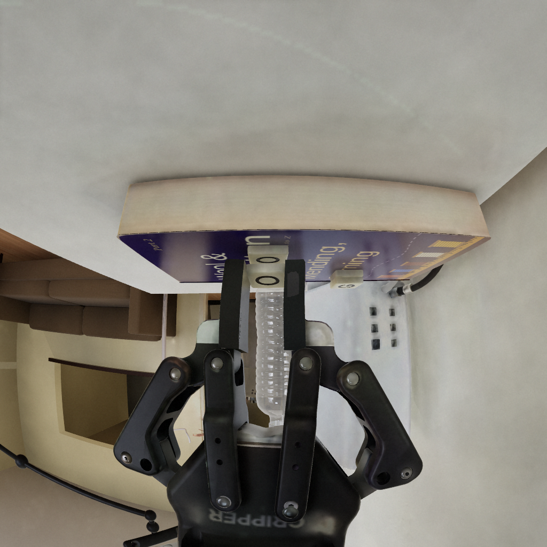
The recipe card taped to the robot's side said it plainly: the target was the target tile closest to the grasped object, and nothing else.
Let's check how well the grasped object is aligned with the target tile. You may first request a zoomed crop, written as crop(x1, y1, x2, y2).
crop(220, 220, 320, 320)
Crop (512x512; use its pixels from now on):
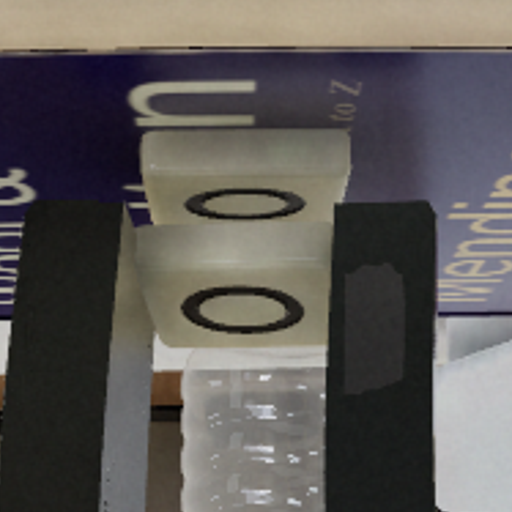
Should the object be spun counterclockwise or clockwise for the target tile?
Clockwise
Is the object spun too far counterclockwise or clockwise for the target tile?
Counterclockwise
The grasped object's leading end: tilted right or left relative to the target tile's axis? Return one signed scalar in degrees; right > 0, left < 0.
2.8
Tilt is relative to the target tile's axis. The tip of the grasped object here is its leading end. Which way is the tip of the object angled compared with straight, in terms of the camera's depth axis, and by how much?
Away from the camera, 12.4°
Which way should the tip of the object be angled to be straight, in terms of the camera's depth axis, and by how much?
Toward the camera, 12.4°
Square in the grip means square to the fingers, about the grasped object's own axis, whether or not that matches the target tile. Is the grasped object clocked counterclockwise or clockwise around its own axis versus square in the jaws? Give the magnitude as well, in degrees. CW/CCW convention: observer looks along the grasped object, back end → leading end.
Counterclockwise, 2.1 degrees
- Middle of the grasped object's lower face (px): [245, 269]
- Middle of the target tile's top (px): [245, 204]
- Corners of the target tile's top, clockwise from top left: [138, 174], [353, 172], [338, 230], [151, 232]
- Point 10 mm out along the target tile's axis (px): [246, 305]
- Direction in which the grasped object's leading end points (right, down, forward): [0.03, -0.90, 0.44]
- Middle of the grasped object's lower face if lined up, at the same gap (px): [246, 269]
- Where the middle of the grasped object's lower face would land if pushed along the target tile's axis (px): [244, 203]
